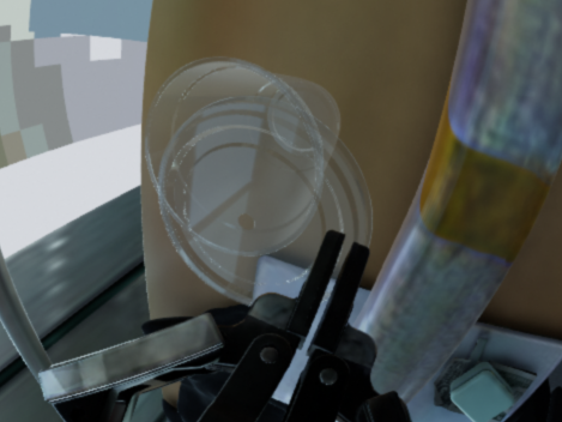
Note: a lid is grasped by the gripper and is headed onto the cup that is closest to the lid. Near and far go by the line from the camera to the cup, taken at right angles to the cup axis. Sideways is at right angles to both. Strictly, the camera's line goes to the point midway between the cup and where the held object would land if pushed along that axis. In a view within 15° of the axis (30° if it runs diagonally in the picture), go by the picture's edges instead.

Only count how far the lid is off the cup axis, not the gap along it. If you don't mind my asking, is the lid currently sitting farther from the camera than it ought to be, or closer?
closer
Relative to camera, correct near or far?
Far
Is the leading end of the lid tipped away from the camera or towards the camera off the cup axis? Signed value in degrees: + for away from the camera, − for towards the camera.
+2
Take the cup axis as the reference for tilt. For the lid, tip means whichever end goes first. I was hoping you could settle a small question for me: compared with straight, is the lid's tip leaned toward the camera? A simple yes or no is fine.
No
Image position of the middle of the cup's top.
[219, 164]
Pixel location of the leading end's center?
[254, 213]
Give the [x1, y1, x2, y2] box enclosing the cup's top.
[143, 56, 323, 256]
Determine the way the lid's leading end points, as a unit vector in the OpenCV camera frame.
[0.36, -0.33, 0.87]
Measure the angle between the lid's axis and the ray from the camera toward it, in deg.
36 deg
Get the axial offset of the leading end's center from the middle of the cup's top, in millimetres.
5.1 mm
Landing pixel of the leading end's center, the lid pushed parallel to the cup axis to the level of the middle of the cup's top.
[260, 208]
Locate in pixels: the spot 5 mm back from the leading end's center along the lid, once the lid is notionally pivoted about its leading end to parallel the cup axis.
[249, 219]
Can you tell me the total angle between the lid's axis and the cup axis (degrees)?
2 deg
